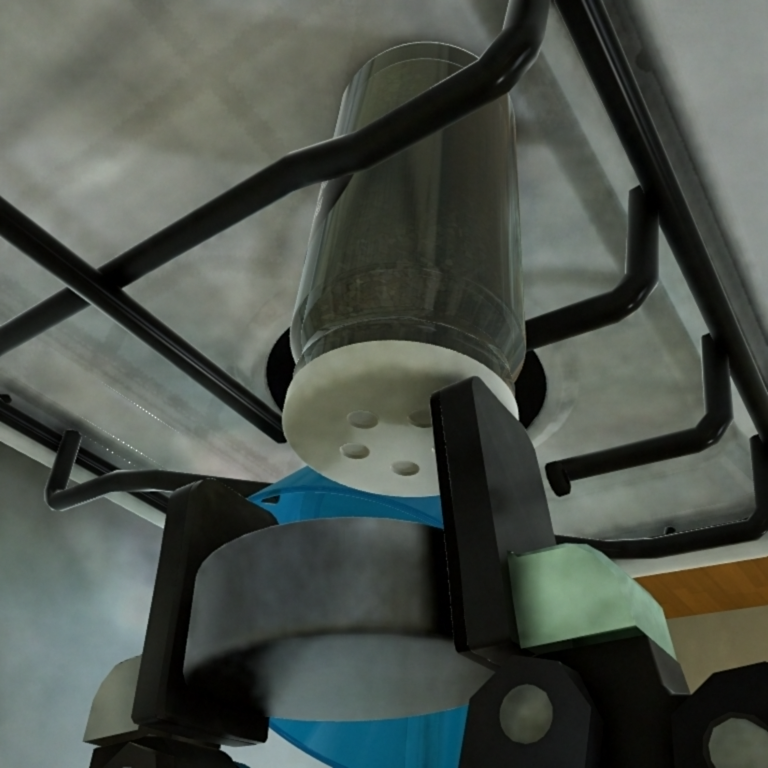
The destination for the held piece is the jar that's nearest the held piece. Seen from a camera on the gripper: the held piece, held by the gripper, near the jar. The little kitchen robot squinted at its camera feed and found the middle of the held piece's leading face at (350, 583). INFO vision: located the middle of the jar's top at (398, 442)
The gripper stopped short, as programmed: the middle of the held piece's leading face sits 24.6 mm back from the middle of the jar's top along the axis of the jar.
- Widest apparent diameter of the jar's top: 236 px
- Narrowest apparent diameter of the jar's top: 129 px
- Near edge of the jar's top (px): (408, 368)
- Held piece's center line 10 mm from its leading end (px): (350, 654)
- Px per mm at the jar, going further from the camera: 3.3
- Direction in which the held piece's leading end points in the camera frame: [-0.03, -0.79, 0.61]
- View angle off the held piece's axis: 68 degrees
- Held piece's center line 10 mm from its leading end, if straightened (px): (342, 654)

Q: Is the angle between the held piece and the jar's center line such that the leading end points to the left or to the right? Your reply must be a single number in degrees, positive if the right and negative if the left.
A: -6

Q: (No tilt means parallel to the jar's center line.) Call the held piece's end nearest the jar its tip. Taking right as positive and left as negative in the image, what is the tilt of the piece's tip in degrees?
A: -6°

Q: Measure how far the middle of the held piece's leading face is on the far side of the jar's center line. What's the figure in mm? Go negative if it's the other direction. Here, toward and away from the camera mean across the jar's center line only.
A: 0
